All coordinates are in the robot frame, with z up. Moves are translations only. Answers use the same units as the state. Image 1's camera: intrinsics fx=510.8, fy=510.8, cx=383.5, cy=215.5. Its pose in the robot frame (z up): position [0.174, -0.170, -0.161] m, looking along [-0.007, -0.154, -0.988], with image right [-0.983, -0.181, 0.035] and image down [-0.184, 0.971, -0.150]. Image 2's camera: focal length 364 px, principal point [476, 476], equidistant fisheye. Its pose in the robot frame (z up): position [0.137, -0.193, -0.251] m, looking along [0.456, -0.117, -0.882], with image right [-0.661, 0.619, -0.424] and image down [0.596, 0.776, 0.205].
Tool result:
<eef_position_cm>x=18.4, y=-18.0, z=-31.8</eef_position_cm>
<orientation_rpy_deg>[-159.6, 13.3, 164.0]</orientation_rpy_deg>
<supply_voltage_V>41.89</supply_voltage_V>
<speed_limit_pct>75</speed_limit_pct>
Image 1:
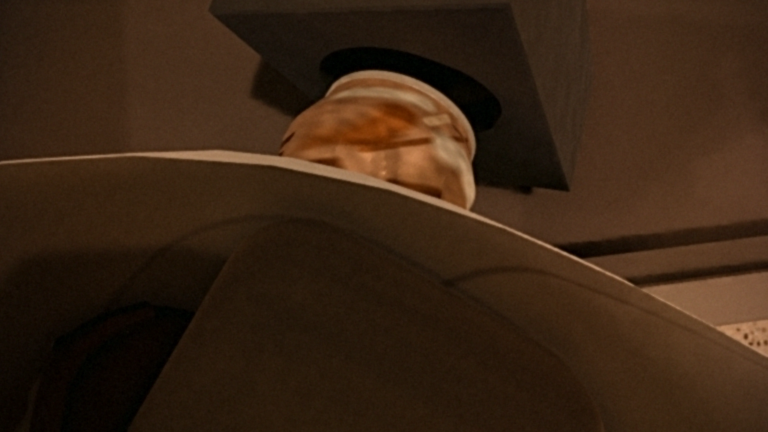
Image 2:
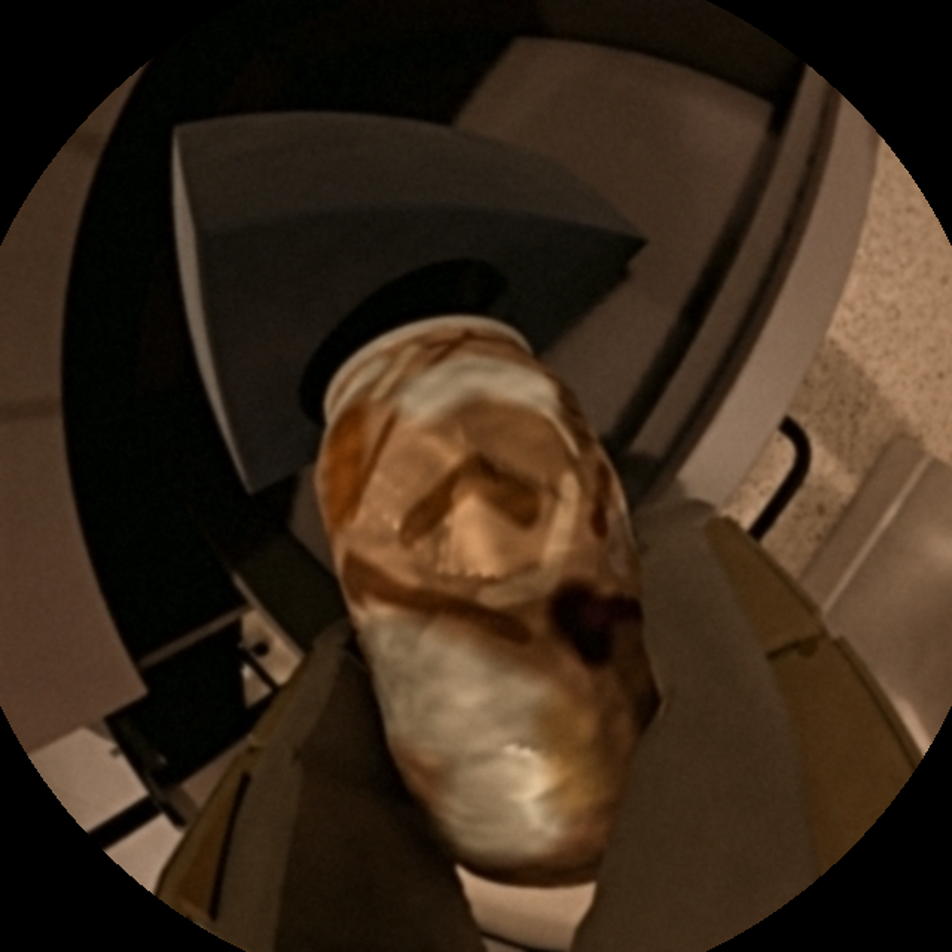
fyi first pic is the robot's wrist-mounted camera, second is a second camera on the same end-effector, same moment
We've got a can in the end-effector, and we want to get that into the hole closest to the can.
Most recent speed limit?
75%
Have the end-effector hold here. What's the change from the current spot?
x=0.0, y=0.0, z=0.0
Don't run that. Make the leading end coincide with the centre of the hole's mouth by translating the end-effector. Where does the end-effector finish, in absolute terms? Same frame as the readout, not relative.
x=18.3, y=-19.4, z=-32.1
